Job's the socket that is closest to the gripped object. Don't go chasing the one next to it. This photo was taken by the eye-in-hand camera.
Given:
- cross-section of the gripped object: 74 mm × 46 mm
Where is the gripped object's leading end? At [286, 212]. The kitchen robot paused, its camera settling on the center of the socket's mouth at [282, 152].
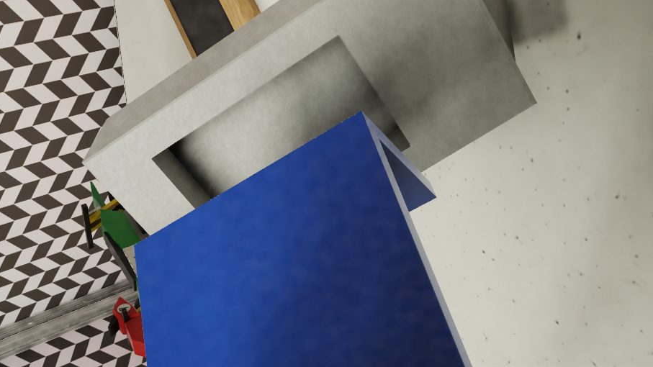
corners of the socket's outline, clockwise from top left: [151, 158], [338, 34], [411, 146], [234, 253]
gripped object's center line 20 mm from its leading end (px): [303, 273]
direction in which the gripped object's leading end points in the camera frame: [-0.25, -0.78, 0.58]
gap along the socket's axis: 40 mm
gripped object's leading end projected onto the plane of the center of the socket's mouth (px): [282, 152]
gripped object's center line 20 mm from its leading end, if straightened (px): [289, 251]

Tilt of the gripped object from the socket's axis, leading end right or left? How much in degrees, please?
10° left

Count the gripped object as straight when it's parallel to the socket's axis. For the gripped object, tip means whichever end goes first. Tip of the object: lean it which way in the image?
Right

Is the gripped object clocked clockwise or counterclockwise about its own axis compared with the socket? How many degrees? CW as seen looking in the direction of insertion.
3° counterclockwise

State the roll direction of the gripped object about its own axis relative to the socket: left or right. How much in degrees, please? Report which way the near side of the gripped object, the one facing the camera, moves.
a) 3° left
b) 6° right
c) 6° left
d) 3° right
a

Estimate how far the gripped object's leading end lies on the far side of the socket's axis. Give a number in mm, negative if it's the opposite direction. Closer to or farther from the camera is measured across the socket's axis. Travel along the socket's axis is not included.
0

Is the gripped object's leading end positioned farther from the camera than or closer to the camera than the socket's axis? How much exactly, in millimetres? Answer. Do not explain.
0 mm

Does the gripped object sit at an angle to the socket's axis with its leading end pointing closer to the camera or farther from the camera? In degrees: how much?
28° closer

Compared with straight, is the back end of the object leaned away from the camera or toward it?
Away from the camera

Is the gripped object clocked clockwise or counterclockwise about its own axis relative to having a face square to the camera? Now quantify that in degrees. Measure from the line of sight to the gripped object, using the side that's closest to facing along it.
25° counterclockwise
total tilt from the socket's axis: 29°
